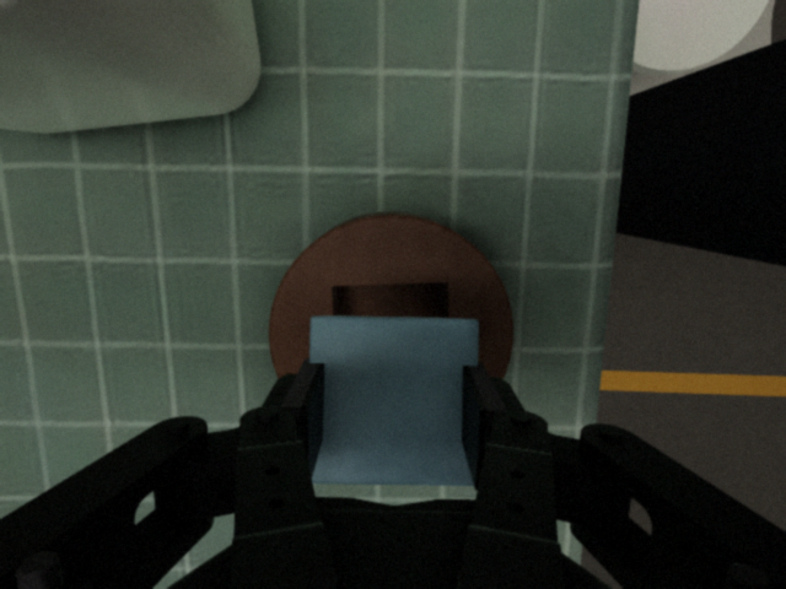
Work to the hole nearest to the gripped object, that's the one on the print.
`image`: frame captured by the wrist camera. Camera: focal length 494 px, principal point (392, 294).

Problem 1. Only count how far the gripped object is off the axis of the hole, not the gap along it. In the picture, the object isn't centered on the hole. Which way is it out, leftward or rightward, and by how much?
Leftward, 0.9 mm
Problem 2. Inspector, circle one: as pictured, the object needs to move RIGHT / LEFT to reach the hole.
Right
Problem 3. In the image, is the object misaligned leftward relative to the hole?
Yes
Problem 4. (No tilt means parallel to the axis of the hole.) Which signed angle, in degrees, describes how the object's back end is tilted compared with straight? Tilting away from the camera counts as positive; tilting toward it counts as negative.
-15°
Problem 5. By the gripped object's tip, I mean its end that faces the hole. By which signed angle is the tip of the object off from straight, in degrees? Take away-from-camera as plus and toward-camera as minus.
+15°
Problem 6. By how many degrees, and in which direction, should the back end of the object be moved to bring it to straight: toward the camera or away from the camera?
15°, away from the camera
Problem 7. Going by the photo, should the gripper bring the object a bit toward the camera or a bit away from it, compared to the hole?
A bit toward the camera, 3.5 mm.
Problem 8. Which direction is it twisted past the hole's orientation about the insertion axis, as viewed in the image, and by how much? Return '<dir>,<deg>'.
clockwise,3
